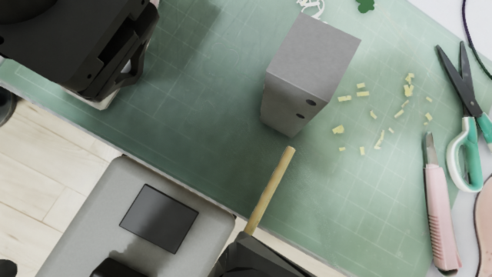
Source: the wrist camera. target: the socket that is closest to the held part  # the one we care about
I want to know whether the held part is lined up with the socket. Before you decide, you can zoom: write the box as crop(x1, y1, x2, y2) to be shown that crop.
crop(230, 70, 350, 190)
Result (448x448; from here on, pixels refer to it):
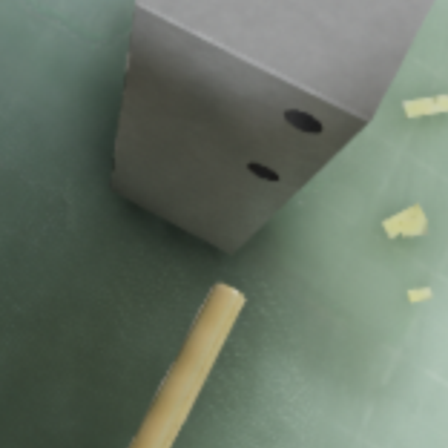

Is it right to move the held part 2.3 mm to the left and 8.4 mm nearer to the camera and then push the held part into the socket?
Yes. It's already straight, so go ahead.
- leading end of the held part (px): [230, 290]
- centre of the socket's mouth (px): [303, 121]
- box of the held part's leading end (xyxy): [214, 281, 246, 299]
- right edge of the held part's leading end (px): [246, 298]
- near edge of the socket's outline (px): [307, 113]
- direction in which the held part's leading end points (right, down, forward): [0.48, -0.86, 0.17]
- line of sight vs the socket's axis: 66 degrees
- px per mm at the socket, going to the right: 6.9
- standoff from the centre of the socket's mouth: 26.0 mm
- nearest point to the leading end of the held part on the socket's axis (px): [222, 272]
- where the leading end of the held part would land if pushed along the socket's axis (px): [306, 147]
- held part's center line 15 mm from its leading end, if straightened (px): [184, 376]
